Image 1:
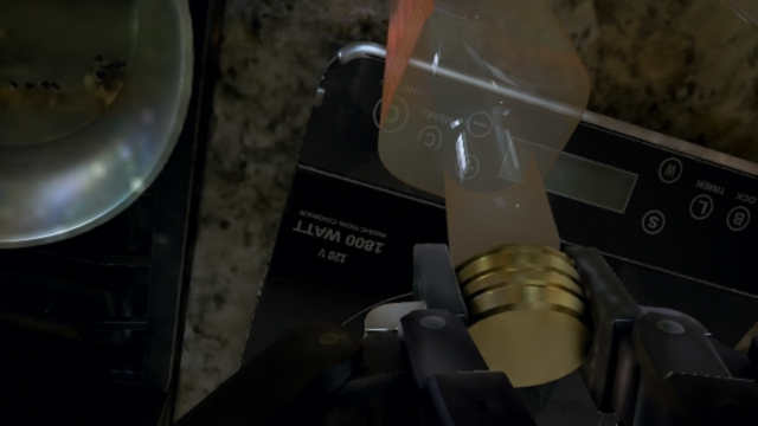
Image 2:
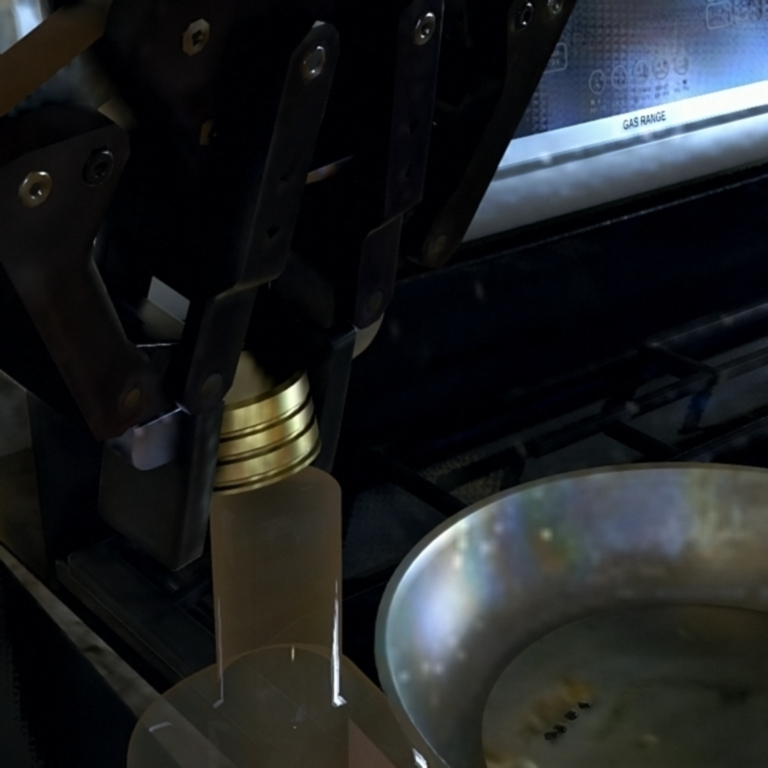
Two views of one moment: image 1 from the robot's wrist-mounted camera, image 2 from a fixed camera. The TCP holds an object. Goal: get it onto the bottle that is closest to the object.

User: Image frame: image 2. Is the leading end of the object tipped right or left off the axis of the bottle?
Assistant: right

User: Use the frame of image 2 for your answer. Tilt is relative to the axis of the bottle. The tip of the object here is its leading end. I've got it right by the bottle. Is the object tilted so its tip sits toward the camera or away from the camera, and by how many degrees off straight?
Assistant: Tip toward the camera, 6.3°

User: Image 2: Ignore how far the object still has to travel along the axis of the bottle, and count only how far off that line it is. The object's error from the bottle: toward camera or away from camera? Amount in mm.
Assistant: Away from camera, 3.5 mm.

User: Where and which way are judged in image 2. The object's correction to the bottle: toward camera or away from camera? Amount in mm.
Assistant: Toward camera, 3.5 mm.
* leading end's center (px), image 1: (511,288)
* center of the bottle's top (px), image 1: (504,249)
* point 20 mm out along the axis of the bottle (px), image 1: (515,308)
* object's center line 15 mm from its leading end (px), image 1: (520,344)
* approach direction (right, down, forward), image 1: [0.04, -0.55, 0.83]
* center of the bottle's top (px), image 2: (275,493)
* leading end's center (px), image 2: (240,460)
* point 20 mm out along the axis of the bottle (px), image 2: (272,397)
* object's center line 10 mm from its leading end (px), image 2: (229,411)
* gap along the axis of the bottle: 5.3 mm
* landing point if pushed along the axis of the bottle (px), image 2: (241,485)
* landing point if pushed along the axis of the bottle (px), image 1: (508,273)

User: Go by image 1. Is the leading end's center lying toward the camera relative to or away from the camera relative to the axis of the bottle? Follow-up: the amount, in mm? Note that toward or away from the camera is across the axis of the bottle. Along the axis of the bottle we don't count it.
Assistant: away, 7.2 mm

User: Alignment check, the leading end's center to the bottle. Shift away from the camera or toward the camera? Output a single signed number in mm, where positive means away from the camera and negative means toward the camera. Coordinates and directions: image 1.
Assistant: -7.2
